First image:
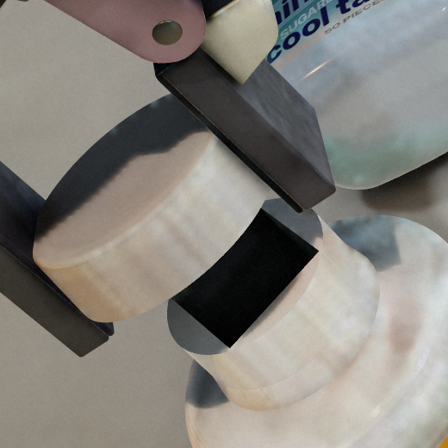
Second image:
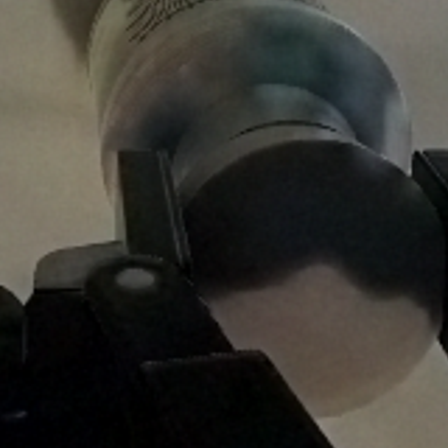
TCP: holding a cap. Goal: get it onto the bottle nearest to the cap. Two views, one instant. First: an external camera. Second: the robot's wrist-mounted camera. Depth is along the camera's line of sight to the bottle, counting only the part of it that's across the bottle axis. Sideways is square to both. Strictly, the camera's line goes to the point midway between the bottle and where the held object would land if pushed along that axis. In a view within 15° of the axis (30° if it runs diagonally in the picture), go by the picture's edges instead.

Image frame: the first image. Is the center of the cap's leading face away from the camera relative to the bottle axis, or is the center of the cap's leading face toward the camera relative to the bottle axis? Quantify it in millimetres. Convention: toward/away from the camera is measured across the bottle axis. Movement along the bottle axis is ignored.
0 mm

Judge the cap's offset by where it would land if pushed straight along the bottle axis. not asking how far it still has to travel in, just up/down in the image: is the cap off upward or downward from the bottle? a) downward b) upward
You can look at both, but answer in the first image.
a

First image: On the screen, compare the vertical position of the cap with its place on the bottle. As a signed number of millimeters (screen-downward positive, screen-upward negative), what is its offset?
+2 mm

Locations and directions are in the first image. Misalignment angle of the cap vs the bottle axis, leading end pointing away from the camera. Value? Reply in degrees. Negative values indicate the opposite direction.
-11

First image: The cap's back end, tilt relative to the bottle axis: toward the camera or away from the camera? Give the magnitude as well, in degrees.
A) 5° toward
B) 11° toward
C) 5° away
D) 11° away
D

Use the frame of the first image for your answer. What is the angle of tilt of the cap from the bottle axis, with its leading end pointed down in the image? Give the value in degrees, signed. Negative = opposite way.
+3

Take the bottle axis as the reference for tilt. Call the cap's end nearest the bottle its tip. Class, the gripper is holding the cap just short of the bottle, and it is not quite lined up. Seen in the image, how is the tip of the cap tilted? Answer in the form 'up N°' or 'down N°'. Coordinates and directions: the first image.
down 3°
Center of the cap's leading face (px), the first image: (175, 229)
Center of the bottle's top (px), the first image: (243, 275)
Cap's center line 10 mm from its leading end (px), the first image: (136, 185)
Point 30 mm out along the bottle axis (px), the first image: (131, 164)
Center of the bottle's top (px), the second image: (284, 210)
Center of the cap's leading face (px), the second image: (289, 257)
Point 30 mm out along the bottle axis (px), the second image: (331, 303)
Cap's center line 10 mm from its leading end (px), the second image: (304, 276)
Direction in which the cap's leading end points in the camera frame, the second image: [0.01, -0.11, 0.99]
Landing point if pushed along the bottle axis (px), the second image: (269, 213)
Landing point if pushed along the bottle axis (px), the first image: (232, 284)

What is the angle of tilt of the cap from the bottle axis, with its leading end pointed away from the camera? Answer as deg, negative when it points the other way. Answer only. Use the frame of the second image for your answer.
+11
